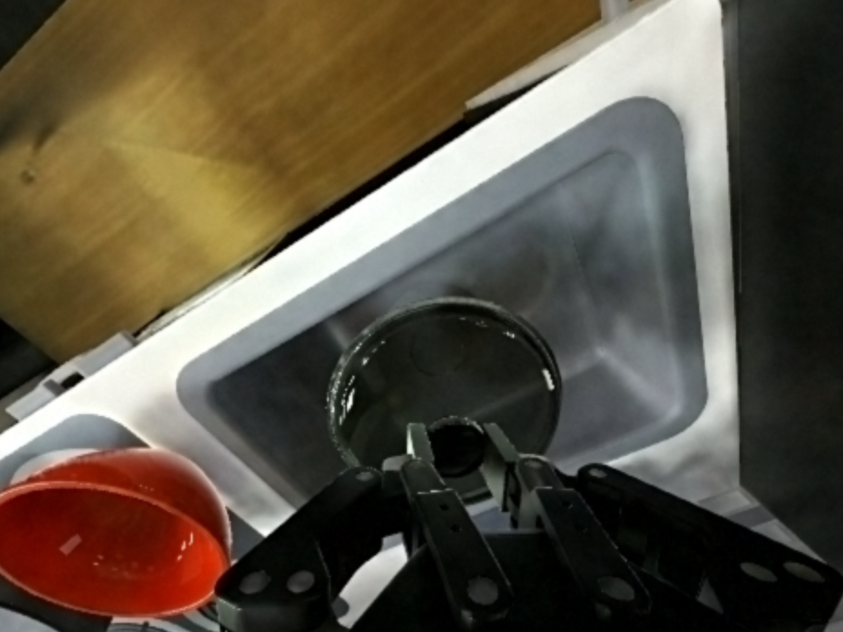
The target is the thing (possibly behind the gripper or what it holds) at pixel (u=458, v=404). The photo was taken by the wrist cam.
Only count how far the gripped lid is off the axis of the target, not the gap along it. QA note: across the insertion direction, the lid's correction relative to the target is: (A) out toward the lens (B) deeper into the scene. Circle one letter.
B

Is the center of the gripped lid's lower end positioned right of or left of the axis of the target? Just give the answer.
Left

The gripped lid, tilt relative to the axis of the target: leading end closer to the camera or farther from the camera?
Farther

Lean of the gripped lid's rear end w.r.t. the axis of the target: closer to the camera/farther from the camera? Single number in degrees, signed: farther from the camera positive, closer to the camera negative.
-7
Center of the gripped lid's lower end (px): (443, 412)
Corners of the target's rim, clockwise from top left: (199, 390), (640, 134), (683, 417), (362, 547)
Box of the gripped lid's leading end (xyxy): [327, 295, 560, 500]
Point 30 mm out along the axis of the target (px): (470, 439)
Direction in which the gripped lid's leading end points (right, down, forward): [-0.02, -0.44, 0.90]
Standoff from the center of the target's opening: 11.4 mm
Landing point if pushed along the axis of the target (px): (440, 400)
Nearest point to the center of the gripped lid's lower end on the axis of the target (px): (462, 417)
